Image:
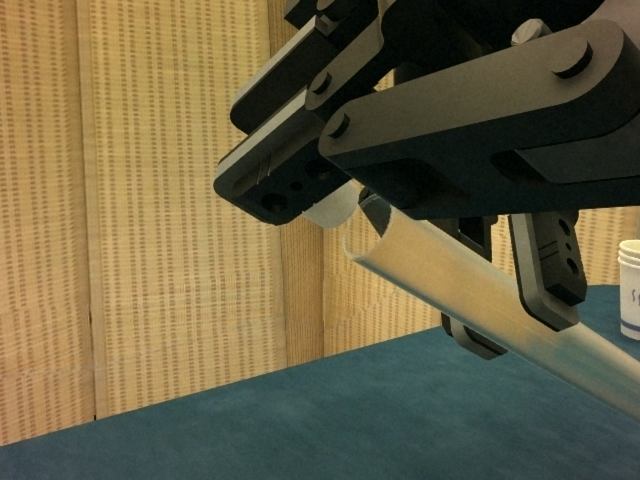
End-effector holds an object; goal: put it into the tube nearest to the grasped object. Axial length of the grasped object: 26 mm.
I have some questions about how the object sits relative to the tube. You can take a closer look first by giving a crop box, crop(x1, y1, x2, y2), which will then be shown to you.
crop(310, 160, 450, 300)
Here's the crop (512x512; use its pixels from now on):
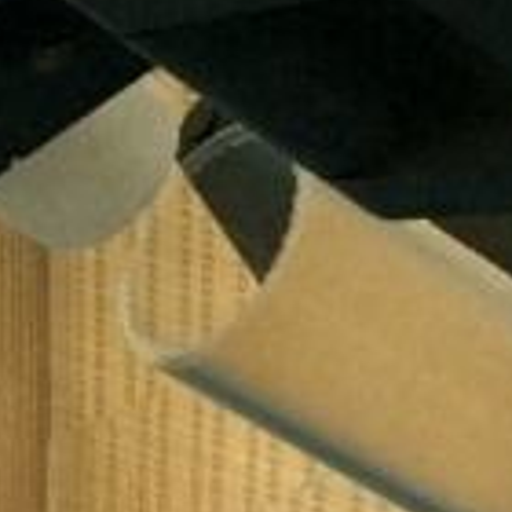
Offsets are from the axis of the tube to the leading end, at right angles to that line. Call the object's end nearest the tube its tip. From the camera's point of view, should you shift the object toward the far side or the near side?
The near side
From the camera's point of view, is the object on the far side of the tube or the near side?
The far side
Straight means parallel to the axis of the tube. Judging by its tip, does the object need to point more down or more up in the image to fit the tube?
up
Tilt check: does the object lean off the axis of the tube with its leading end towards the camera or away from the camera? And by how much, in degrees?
3.7 degrees away
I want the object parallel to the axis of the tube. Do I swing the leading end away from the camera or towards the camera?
towards
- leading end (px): (111, 174)
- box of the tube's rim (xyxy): [124, 131, 292, 348]
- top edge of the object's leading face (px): (169, 96)
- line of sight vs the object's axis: 57.8 degrees
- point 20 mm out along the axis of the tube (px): (5, 116)
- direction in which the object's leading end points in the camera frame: [0.68, 0.50, 0.54]
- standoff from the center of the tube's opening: 5.2 mm
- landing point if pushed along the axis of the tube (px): (159, 204)
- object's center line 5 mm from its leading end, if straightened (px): (63, 144)
